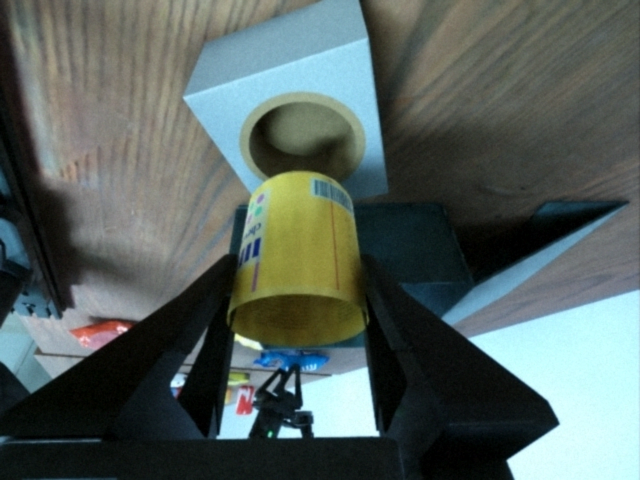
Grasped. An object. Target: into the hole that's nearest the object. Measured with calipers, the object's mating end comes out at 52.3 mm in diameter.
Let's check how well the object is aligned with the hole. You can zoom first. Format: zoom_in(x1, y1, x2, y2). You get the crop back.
zoom_in(100, 0, 460, 360)
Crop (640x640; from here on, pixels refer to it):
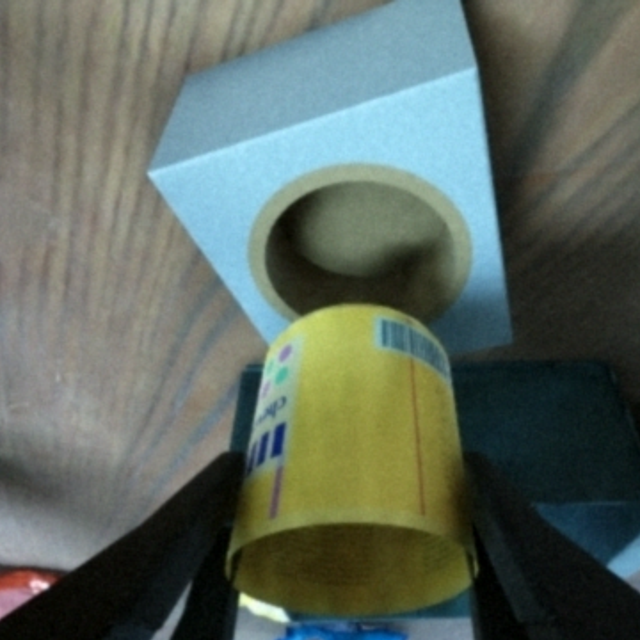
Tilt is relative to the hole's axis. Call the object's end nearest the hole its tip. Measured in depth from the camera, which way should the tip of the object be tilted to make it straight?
Toward the camera
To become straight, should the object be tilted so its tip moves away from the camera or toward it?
It should be tilted so its tip moves toward the camera.
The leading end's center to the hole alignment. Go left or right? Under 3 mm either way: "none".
none
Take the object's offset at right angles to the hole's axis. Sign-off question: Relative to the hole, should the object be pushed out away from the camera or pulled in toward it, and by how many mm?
In toward the camera, 17.9 mm
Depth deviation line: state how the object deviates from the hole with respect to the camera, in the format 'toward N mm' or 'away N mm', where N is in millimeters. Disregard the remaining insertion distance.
away 17.9 mm
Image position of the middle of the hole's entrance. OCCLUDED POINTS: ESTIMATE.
x=361, y=268
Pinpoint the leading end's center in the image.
x=358, y=364
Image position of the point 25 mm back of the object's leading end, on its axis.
x=356, y=434
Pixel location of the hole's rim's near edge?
x=362, y=177
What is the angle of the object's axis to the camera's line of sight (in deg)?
46
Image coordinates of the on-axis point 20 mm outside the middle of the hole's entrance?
x=360, y=319
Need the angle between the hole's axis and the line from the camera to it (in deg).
39
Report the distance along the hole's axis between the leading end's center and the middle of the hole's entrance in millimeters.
20.3 mm
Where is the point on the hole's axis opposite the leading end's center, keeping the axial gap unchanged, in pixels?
x=360, y=320
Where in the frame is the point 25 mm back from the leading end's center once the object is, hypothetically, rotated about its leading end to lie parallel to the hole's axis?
x=357, y=438
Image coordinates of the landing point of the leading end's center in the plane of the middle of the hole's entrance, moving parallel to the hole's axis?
x=358, y=314
